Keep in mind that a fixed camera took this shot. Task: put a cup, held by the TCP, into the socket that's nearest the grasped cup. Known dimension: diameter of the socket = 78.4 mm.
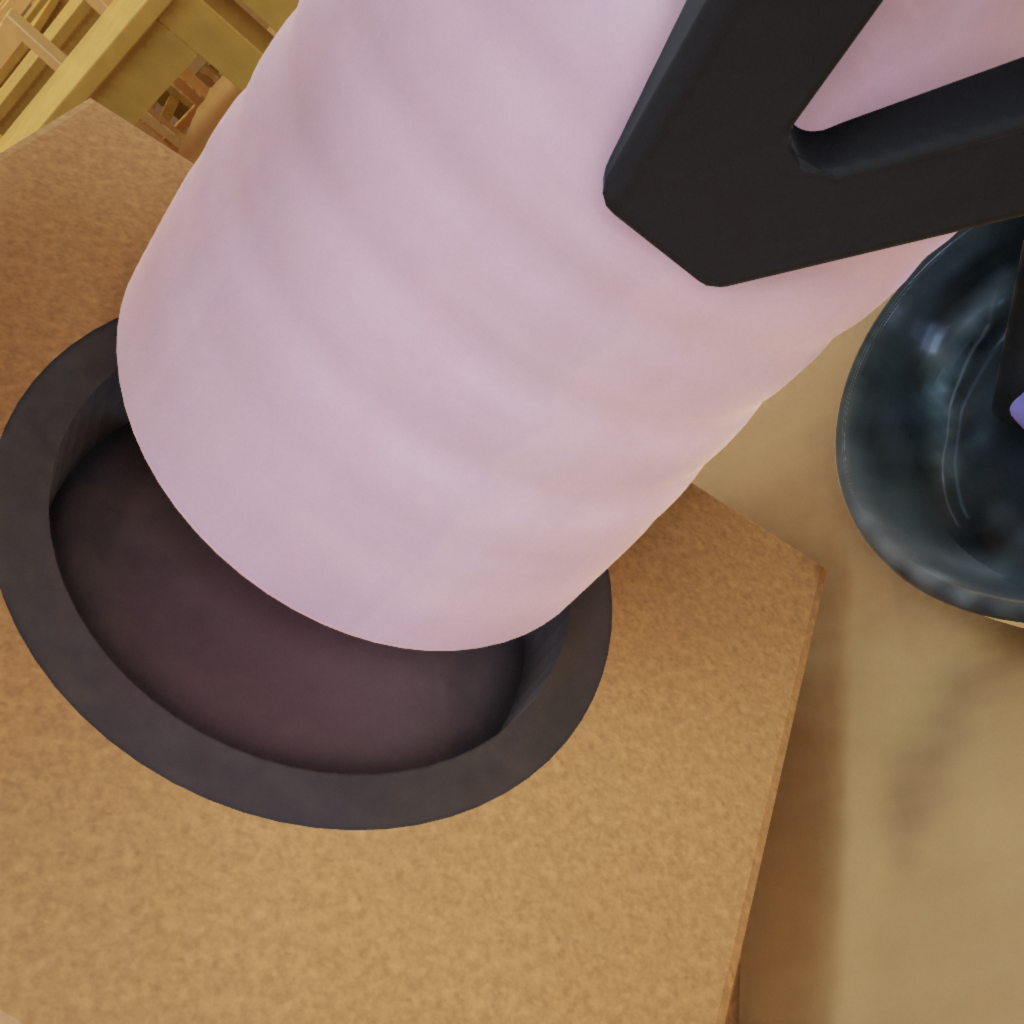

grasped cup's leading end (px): [386, 408]
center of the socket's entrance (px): [333, 523]
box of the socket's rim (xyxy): [49, 325, 570, 774]
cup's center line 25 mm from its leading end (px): [472, 301]
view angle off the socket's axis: 39°
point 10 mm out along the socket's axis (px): [354, 484]
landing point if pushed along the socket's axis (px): [355, 467]
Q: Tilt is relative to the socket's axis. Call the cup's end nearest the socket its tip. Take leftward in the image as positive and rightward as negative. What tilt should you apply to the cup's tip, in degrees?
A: -8°
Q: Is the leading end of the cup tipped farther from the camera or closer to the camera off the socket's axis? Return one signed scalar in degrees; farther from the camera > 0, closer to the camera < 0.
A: 1
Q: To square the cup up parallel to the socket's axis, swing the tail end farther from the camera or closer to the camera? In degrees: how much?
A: 1° farther
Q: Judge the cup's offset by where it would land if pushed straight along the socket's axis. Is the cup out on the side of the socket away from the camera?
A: Yes
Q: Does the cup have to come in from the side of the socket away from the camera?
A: Yes
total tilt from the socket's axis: 8°
